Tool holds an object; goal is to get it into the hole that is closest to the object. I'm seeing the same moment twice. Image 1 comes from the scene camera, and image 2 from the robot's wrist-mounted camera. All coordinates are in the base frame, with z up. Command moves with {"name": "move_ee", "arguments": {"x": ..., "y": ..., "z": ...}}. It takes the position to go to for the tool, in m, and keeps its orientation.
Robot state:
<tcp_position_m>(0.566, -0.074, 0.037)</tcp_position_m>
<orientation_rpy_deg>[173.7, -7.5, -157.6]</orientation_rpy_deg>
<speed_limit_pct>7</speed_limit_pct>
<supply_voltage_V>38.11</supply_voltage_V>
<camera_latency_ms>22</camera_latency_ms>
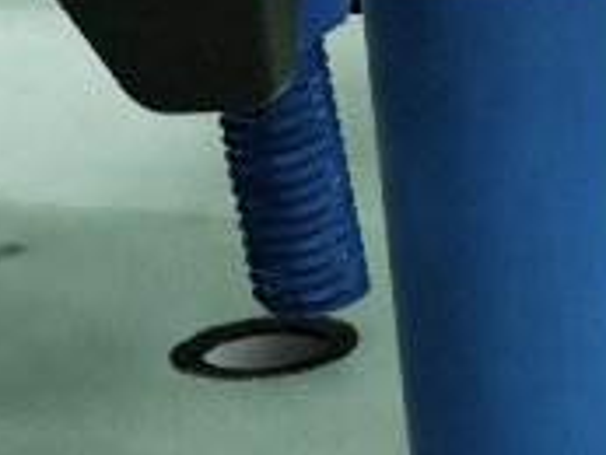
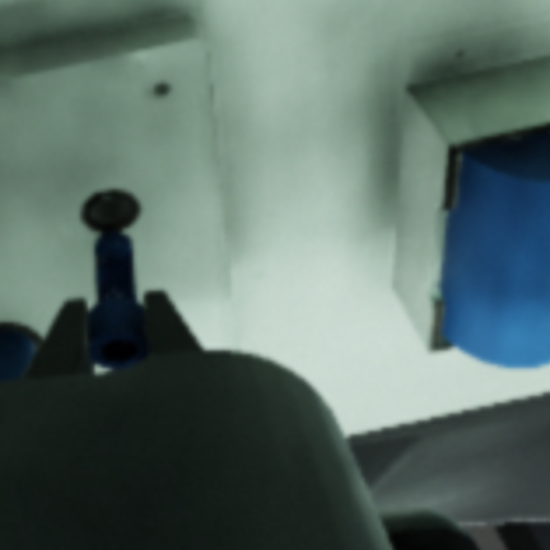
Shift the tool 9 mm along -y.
{"name": "move_ee", "arguments": {"x": 0.566, "y": -0.083, "z": 0.037}}
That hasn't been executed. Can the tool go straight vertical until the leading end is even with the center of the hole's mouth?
{"name": "move_ee", "arguments": {"x": 0.566, "y": -0.074, "z": 0.032}}
